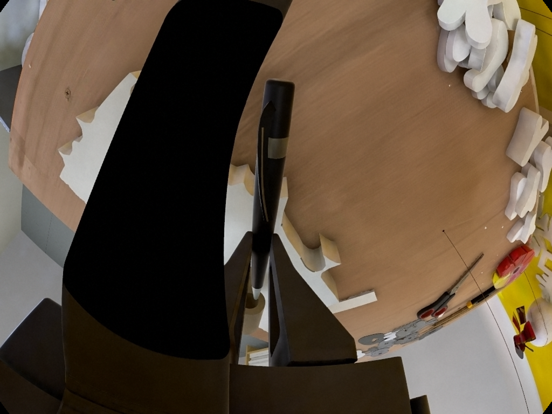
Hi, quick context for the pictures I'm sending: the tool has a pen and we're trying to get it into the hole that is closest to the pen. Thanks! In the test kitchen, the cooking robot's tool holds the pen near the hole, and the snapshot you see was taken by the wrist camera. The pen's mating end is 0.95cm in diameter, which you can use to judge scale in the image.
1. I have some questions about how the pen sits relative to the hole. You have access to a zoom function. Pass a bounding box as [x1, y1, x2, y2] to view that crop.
[210, 240, 310, 340]
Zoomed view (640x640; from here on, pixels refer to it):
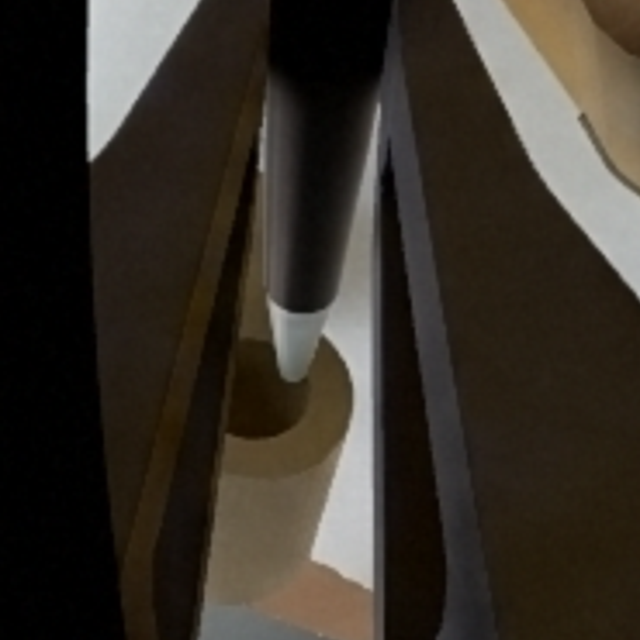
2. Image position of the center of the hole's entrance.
[251, 388]
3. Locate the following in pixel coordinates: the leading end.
[292, 375]
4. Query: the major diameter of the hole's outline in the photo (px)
121 px
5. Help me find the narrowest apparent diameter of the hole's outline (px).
100 px
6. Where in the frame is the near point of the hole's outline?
[240, 438]
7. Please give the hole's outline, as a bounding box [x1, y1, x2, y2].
[191, 338, 310, 439]
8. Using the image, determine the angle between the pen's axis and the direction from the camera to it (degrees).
30.0°
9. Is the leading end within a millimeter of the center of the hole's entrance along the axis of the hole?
yes
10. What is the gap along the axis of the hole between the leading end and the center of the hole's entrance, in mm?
0 mm
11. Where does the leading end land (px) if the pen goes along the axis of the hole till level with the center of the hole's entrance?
[292, 376]
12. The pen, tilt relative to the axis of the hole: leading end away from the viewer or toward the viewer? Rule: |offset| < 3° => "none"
none
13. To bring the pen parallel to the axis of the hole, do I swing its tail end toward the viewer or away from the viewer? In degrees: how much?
away, 1.3°
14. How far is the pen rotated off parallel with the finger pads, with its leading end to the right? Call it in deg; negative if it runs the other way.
-0.6
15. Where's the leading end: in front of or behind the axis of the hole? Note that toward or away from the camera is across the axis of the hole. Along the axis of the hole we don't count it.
behind
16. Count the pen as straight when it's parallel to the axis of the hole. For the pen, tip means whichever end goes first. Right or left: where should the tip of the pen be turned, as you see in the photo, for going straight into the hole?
left
